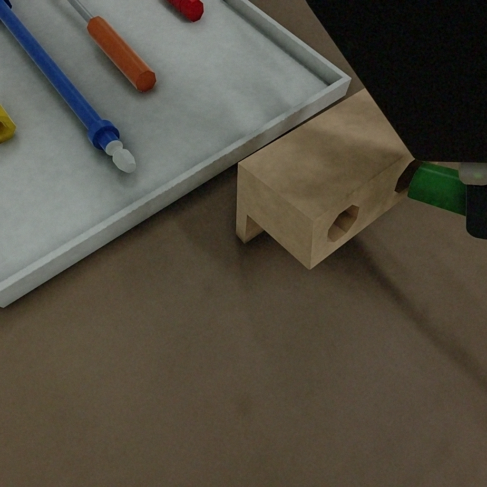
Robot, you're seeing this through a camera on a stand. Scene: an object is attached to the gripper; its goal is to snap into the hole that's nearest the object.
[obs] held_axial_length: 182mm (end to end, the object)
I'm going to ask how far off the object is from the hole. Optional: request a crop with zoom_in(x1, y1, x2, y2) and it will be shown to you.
zoom_in(370, 120, 480, 230)
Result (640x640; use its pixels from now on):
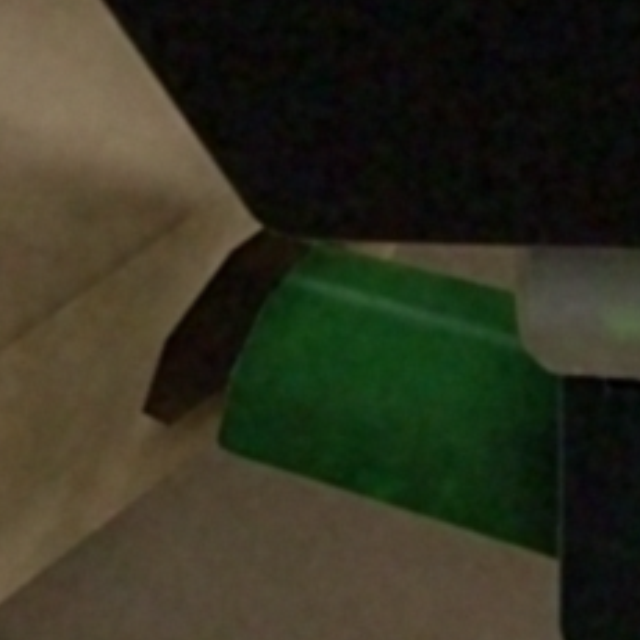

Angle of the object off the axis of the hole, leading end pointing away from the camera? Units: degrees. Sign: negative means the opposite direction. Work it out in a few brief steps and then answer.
If it were straight, the object would be seen about 73° from end-on
It's seen about 76° from end-on
Its back end leans 76 - 73 = 3° away from the camera, so its leading end points toward the camera
=> -3

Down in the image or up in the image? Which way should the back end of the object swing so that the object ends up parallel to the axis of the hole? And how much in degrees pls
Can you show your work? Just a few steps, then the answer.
Leading end at (270, 352)
10 mm back along its center line: (430, 398)
If it were straight, that would be at (409, 427)
The difference has a component of 36.0 px up in the image
At about 17.3 px/mm, that's 36.0 / 17.3 = 2.1 mm
Its back end leans asin(2.1 / 10) = 12° that way, so its leading end points down in the image
=> Down, 12°

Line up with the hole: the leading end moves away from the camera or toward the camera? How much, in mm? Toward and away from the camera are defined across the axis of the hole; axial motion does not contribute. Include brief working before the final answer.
Leading end at (270, 352), hole at (230, 319)
Gap along the axis ≈ 2.2 mm
Pushed straight in, it lands at (241, 336)
Its miss has a component of 19.4 px away from the camera
Scale that way ≈ 4.94 px/mm
Offset = 19.4 / 4.94 = 3.9 mm
=> Toward, 3.9 mm

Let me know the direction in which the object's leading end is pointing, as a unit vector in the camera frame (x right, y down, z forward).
[-0.71, -0.41, 0.58]
